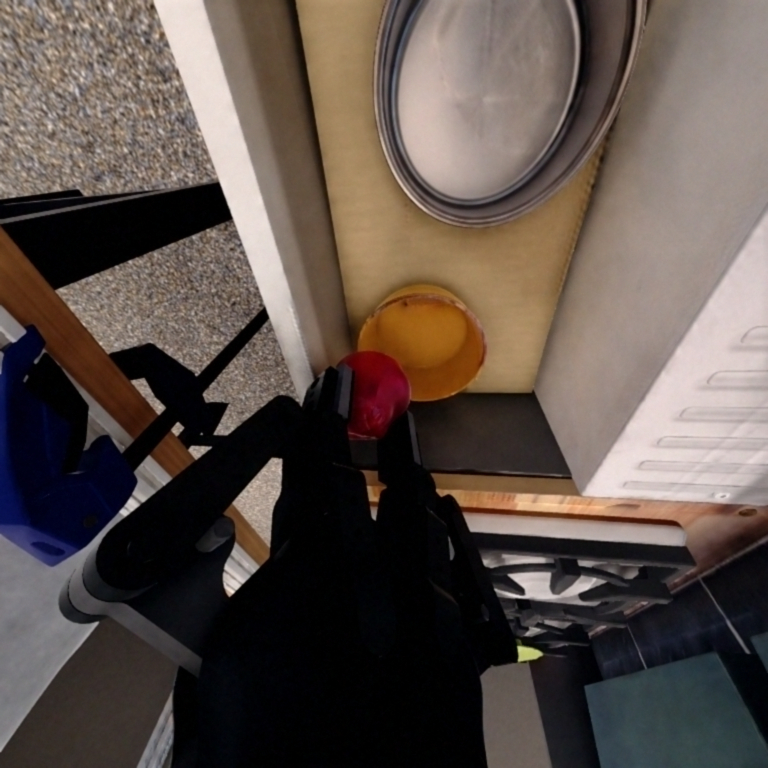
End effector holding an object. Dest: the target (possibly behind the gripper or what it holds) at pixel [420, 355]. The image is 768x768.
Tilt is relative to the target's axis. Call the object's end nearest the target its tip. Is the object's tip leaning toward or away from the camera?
It's leaning away from the camera.
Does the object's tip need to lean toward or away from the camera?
It needs to lean toward the camera.
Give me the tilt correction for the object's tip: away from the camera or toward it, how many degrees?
Toward the camera, 5.2°
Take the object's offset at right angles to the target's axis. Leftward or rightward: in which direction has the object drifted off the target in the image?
Leftward
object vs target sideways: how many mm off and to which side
28.8 mm, left
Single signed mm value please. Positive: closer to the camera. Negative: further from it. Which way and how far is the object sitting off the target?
-4.2
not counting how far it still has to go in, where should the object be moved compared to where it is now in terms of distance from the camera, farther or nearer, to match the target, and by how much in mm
nearer, 4.2 mm
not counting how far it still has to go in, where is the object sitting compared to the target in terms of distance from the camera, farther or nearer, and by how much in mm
farther, 4.2 mm
